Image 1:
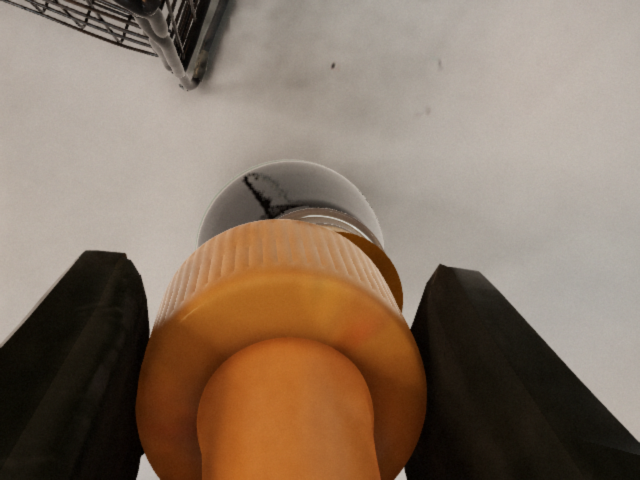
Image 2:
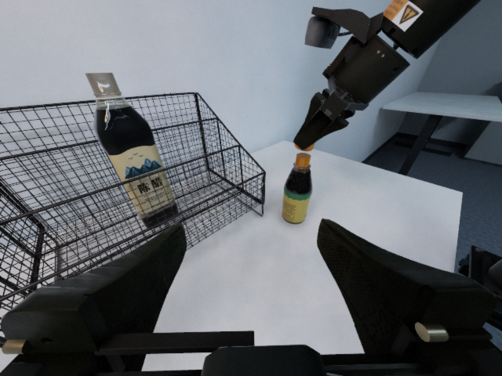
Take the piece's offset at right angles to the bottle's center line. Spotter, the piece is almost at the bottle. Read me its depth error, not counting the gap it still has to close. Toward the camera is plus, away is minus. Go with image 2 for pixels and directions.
+10.9 mm

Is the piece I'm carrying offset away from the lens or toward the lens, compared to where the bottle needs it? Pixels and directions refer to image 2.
It's offset toward the lens.

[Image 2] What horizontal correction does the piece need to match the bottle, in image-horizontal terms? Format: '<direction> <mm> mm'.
right 2.8 mm

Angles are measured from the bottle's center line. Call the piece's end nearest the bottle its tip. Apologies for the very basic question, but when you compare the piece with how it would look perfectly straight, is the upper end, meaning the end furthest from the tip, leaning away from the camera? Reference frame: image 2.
No

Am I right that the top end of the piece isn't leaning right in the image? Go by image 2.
No

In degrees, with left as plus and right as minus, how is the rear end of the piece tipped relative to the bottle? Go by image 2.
-8°
